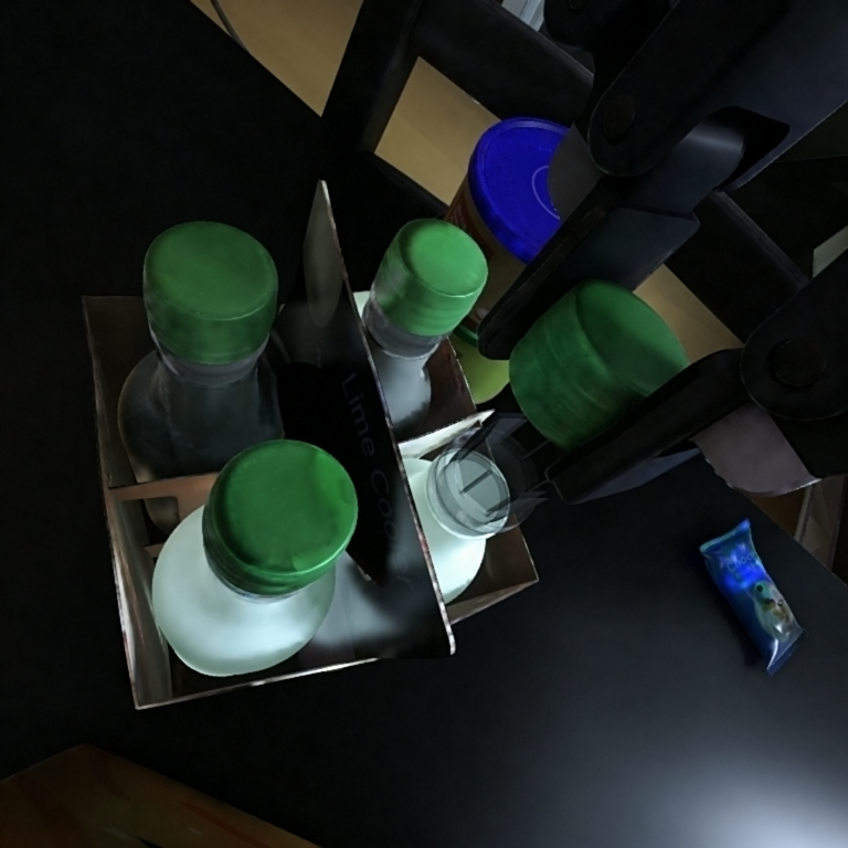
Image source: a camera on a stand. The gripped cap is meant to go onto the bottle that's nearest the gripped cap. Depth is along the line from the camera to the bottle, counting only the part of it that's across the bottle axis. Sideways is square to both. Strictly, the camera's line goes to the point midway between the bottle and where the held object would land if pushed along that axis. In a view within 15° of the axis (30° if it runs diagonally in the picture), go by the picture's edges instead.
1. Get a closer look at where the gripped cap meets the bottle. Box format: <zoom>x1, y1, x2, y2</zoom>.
<zoom>450, 350, 730, 630</zoom>
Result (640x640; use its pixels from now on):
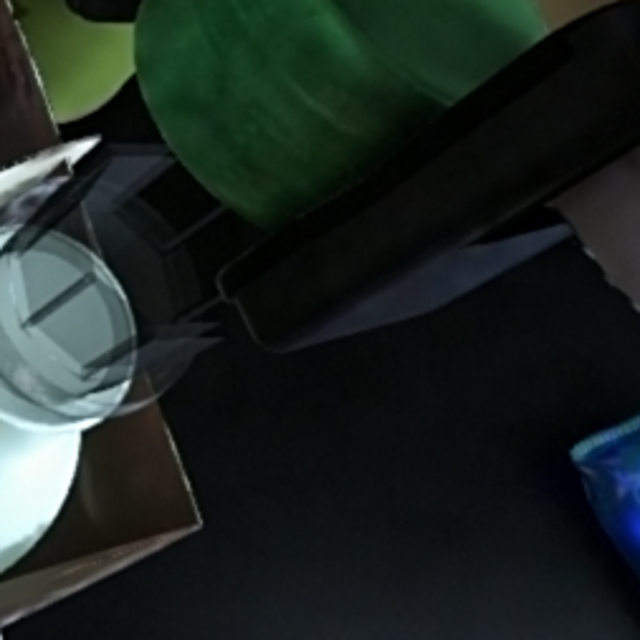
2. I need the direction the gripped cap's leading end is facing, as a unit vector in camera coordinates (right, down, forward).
[-0.45, 0.51, 0.73]
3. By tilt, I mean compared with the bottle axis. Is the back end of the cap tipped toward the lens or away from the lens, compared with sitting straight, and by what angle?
Away from the lens, 9°
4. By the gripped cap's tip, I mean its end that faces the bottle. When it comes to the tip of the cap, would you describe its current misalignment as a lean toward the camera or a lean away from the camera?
Toward
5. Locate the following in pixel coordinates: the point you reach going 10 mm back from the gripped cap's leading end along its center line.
(347,31)
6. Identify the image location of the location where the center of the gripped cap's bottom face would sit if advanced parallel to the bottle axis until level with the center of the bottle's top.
(124,212)
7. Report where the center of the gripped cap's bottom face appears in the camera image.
(259,106)
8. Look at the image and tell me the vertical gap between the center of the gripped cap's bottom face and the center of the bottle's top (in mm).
22
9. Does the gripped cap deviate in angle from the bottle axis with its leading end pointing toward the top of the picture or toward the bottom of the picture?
down
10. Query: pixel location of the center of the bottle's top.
(166,237)
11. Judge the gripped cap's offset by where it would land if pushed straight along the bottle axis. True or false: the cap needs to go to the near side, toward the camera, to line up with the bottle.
False
